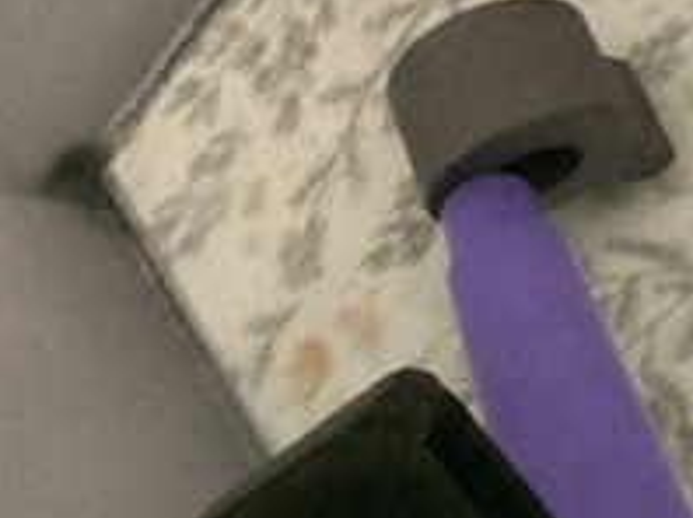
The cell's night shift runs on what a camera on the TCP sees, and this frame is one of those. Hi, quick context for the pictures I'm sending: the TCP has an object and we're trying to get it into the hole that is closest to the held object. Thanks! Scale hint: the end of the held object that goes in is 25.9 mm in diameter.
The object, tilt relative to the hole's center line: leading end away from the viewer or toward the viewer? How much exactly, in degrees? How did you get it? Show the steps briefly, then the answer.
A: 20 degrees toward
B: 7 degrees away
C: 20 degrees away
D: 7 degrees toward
If it were straight, the object would be seen about 67° from end-on
It's seen about 47° from end-on
Its tail end leans 67 - 47 = 20° toward the viewer, so its leading end points away from the viewer
So: C
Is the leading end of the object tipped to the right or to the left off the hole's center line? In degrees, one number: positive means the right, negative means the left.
0
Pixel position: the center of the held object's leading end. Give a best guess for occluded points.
(487, 208)
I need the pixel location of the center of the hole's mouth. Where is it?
(534, 174)
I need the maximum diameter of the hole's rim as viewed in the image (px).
104 px
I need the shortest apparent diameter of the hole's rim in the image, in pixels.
42 px
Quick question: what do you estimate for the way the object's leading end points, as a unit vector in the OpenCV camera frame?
[-0.24, -0.62, 0.75]
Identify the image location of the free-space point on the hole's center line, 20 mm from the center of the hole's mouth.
(563, 242)
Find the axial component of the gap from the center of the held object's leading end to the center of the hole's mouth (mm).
5.0 mm
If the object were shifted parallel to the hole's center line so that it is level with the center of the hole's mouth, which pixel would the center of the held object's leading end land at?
(481, 191)
